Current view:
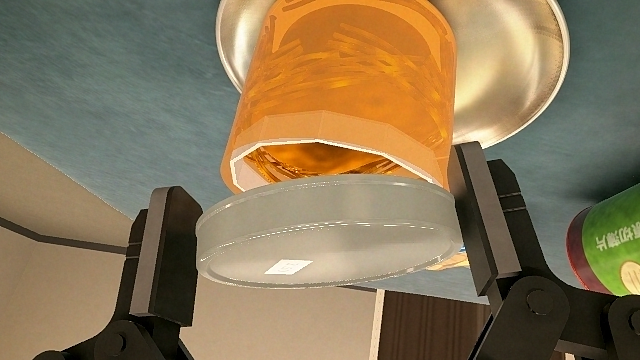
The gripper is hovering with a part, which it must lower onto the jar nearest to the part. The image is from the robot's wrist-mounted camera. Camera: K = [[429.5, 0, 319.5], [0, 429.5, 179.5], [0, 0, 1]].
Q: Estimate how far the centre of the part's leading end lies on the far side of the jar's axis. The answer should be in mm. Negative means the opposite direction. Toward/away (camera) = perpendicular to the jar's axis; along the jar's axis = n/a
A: -8.3
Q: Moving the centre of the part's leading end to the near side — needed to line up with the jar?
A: no
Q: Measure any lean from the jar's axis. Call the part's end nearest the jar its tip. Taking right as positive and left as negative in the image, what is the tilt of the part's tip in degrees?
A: -15°
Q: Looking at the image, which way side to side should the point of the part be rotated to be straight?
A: Right
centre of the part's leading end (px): (327, 226)
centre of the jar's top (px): (332, 194)
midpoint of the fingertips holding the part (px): (313, 165)
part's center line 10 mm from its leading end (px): (329, 255)
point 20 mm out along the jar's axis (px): (322, 246)
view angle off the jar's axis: 68 degrees
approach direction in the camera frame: [0.18, -0.90, 0.41]
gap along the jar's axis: 15.2 mm
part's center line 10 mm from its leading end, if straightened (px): (321, 255)
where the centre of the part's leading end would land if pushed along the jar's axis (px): (334, 185)
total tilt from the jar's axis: 15 degrees
